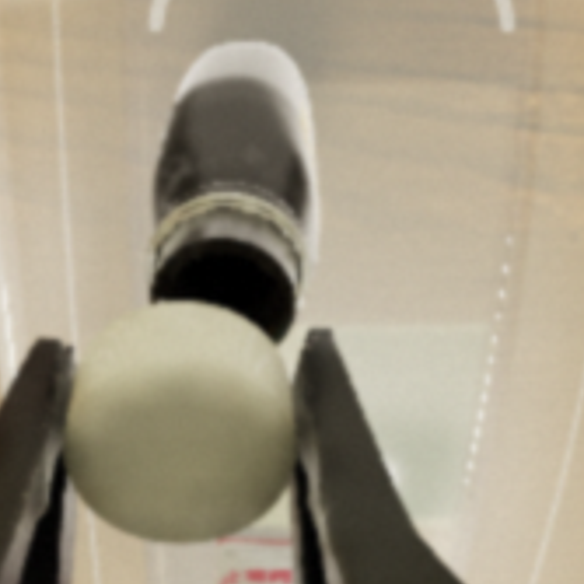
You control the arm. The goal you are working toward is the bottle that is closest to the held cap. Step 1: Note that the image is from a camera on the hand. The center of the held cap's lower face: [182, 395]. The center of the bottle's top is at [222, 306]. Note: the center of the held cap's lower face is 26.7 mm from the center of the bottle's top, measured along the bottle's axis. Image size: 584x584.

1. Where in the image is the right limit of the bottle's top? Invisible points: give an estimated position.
[295, 318]

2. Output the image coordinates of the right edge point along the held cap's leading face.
[288, 408]

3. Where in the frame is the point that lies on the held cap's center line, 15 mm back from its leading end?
[179, 460]

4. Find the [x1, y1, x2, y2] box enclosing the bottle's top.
[148, 238, 296, 368]

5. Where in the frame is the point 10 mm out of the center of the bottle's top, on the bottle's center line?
[216, 336]

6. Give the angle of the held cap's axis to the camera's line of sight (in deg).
33°

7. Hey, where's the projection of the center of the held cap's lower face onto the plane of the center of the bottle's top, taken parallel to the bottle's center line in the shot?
[201, 305]

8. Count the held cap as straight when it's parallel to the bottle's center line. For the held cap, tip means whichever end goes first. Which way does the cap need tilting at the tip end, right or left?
Right

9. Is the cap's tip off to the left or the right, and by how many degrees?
The left, 5°

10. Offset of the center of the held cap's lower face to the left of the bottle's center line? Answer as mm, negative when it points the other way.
3.3

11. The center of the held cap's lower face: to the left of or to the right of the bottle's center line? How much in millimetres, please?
left, 3.3 mm
